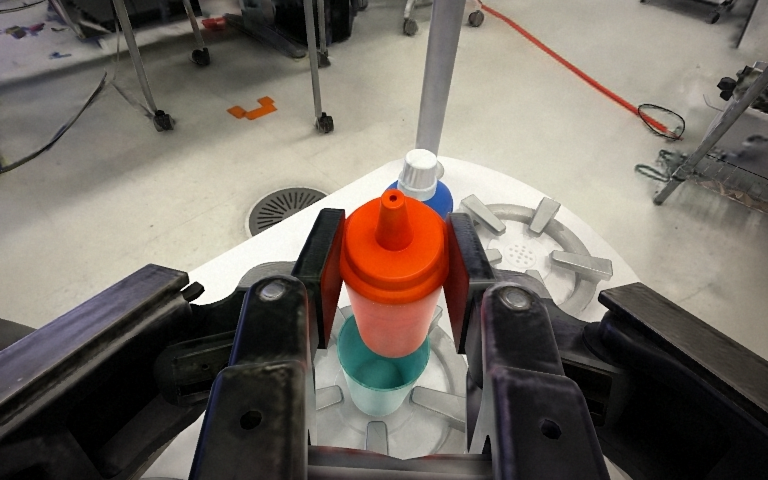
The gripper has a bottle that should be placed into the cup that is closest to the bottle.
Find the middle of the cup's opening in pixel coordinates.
[383, 343]
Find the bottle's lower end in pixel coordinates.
[393, 322]
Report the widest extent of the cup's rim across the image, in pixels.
89 px
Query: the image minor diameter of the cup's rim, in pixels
83 px
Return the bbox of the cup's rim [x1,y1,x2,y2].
[339, 304, 428, 388]
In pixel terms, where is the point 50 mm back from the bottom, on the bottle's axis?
[393, 287]
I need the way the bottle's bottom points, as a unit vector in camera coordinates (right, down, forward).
[0.02, 0.46, 0.89]
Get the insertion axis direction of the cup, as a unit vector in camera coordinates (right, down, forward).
[-0.05, 0.64, 0.77]
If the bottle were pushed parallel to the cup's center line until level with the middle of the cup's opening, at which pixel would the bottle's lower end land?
[391, 335]
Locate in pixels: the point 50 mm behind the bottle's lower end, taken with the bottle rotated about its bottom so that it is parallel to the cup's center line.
[402, 262]
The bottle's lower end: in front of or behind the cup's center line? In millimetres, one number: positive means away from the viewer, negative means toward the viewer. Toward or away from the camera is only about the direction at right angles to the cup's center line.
+4.8
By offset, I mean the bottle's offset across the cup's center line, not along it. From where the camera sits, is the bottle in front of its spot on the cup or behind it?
behind
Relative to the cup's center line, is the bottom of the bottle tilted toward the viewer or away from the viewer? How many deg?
away, 13°
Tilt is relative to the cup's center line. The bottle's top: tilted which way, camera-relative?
Toward the camera.
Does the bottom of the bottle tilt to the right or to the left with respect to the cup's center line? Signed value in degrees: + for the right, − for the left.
+2
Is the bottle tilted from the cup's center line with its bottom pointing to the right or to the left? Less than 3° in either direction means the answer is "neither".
neither
